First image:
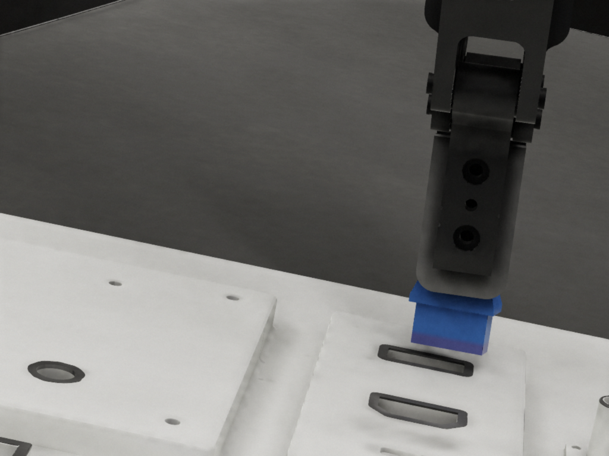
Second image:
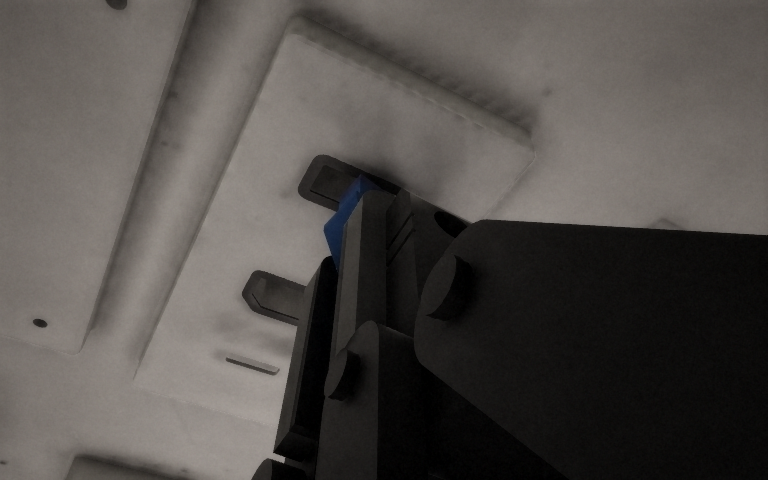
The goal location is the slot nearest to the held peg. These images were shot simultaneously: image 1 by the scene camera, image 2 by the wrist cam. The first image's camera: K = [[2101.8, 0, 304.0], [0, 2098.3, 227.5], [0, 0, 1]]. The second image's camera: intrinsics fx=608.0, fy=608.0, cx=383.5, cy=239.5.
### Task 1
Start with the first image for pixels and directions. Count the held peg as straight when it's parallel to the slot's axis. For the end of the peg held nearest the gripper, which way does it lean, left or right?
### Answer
left
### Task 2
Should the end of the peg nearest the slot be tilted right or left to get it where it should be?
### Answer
left
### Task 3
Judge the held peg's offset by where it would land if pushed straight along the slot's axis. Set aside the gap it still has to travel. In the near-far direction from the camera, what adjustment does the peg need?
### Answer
Move it nearer the camera.
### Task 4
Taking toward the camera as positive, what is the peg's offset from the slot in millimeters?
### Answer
-2 mm
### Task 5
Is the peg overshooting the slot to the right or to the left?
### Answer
right
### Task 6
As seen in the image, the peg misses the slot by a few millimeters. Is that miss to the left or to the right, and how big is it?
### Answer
To the right, 5 mm
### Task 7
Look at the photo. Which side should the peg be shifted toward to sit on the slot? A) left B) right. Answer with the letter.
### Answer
A
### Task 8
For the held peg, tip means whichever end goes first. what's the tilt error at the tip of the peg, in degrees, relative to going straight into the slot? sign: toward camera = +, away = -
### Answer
+8°
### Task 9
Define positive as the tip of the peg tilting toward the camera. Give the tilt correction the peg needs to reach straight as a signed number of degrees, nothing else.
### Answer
-8
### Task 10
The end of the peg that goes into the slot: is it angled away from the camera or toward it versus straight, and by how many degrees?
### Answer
Toward the camera, 8°
